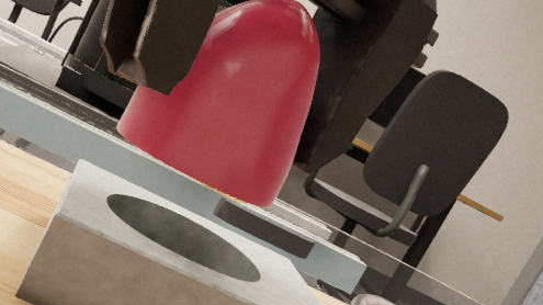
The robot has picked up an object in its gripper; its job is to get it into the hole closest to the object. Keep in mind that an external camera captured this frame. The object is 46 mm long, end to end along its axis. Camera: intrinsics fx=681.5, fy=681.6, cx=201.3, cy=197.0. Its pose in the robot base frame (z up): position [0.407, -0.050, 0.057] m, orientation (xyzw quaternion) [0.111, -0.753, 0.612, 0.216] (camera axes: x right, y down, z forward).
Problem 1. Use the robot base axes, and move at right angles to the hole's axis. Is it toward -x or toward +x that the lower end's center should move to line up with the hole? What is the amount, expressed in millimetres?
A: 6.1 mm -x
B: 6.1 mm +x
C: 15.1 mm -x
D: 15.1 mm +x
A
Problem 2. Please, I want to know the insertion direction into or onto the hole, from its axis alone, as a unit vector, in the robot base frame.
[0.00, 0.00, -1.00]
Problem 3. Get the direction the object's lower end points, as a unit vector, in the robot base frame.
[0.00, -0.01, -1.00]
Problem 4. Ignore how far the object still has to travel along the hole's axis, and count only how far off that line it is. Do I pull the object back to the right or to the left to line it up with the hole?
right
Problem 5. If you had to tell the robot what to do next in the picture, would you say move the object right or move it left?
I'd say move it right.
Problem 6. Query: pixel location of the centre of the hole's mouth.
(184, 235)
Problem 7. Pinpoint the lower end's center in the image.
(194, 166)
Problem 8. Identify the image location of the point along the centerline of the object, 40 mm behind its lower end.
(272, 14)
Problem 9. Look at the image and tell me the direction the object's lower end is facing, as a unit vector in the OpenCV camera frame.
[-0.46, 0.87, 0.17]
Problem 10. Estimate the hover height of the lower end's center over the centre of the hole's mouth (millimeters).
16.8 mm
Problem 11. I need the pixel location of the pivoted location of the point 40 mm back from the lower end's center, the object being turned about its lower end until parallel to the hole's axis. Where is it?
(272, 15)
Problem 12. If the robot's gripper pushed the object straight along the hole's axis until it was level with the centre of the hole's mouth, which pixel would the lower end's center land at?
(163, 226)
